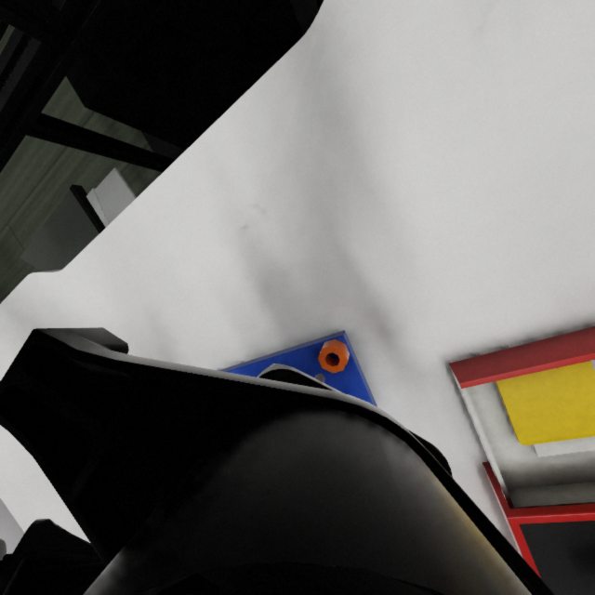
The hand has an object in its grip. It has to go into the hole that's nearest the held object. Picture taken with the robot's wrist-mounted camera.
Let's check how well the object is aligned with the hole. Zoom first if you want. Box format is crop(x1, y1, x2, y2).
crop(260, 330, 360, 430)
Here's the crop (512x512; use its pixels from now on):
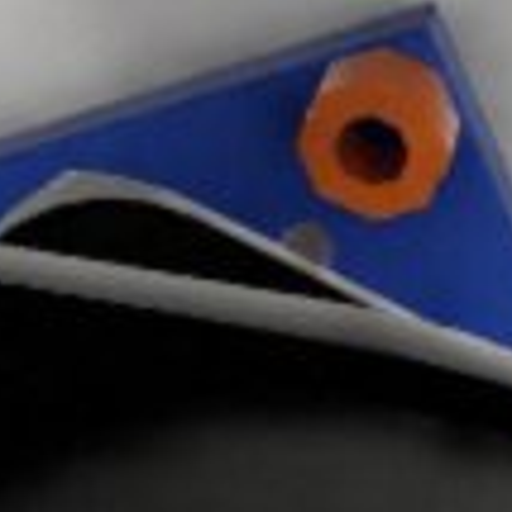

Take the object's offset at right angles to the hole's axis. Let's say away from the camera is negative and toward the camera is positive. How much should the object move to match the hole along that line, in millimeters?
+9 mm

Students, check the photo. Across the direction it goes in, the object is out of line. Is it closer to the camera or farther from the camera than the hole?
Farther

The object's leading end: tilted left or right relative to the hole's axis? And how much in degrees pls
Hard to tell from this view: probably between 21 degrees left and 7 degrees right. I'd look again from closer, or from another side.
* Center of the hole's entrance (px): (371, 150)
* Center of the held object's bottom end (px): (310, 232)
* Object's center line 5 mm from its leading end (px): (304, 252)
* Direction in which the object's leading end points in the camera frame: [0.24, -0.24, 0.94]
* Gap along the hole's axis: 11 mm
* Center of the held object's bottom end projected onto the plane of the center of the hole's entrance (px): (326, 193)
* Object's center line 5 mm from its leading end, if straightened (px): (302, 251)
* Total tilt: 3 degrees
